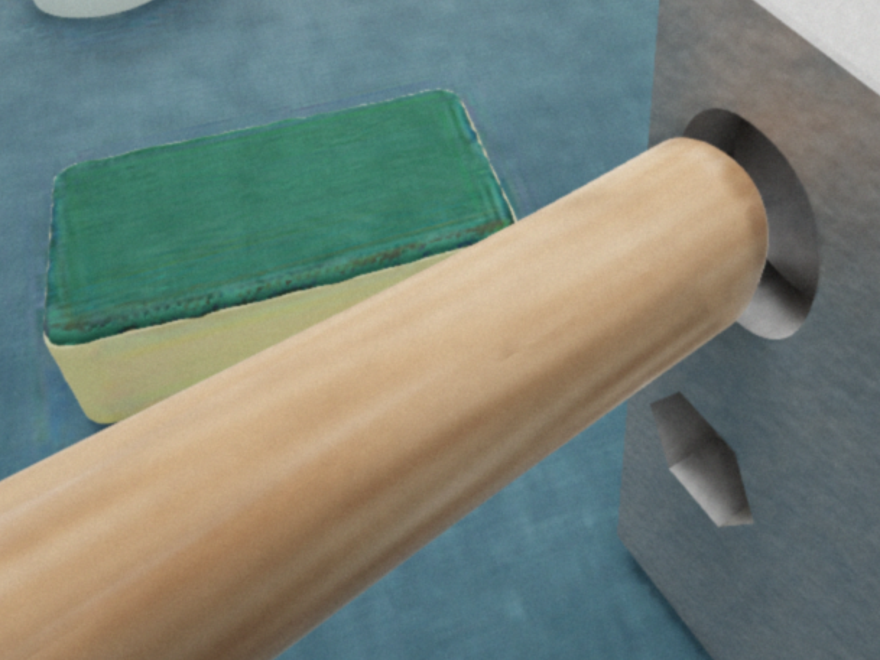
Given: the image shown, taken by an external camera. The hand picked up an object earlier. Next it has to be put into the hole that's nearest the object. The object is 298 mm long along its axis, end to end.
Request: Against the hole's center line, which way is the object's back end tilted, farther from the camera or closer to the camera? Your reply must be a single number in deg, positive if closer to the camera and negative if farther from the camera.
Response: +16

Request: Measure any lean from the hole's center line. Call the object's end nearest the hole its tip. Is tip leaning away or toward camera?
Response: away

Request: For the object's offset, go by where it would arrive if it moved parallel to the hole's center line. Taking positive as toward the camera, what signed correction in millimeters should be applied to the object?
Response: +1.9 mm

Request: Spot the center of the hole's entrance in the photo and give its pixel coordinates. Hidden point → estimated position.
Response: (741, 228)

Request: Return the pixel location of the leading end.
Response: (700, 233)

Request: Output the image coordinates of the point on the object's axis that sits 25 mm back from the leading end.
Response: (560, 319)

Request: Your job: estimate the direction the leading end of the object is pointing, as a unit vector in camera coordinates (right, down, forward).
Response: [0.61, -0.35, 0.71]

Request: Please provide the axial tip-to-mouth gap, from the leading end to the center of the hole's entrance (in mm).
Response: 4.2
